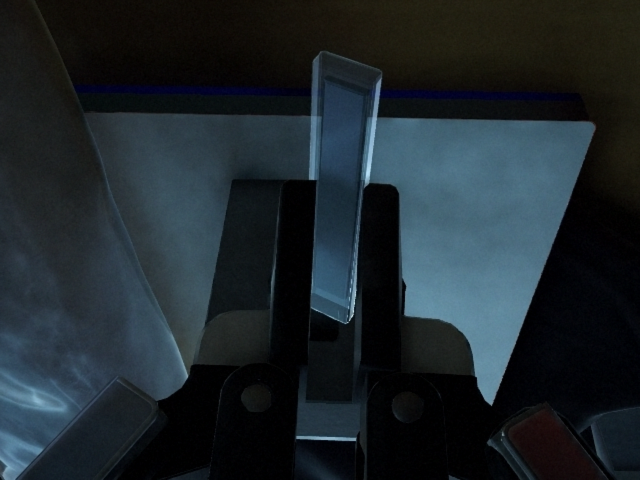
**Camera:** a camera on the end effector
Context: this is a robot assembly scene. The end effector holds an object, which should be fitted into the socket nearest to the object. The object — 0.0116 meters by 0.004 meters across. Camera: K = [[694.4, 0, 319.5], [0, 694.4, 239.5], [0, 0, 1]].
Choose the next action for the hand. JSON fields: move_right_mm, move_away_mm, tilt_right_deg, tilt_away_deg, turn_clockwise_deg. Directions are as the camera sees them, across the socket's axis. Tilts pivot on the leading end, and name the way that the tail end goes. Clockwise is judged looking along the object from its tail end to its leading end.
{"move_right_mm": -6.4, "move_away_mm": 1.0, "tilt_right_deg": -5, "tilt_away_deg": -1, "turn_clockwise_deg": -25}
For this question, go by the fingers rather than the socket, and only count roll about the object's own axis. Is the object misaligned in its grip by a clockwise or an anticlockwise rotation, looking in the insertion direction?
Clockwise
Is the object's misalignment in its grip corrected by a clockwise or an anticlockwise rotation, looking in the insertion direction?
Anticlockwise
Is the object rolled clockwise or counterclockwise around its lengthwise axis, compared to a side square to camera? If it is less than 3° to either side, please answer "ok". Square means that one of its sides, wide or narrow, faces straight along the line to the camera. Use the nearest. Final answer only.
clockwise
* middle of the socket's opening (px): x=303, y=323
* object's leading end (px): x=328, y=310
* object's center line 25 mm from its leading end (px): x=334, y=241
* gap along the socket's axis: 6.3 mm
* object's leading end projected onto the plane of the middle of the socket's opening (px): x=329, y=324
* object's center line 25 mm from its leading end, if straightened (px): x=324, y=243
